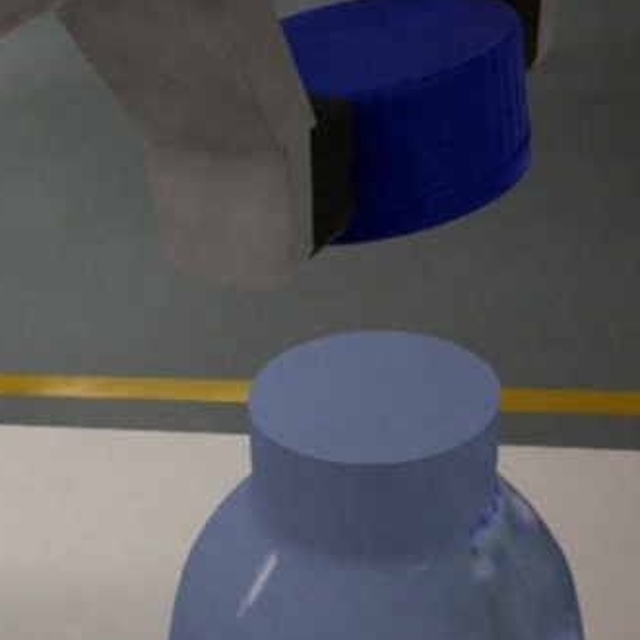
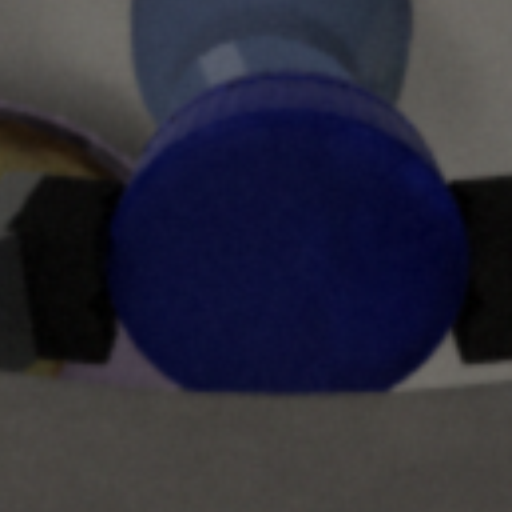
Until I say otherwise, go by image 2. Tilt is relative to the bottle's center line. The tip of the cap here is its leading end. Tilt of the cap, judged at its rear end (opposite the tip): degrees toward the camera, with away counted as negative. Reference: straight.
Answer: 8°
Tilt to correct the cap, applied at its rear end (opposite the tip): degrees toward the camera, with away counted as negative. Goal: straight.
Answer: -8°
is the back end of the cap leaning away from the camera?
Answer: no
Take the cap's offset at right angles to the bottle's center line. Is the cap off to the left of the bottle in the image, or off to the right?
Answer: It's off to the right.
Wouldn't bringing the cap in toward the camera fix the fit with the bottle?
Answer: No
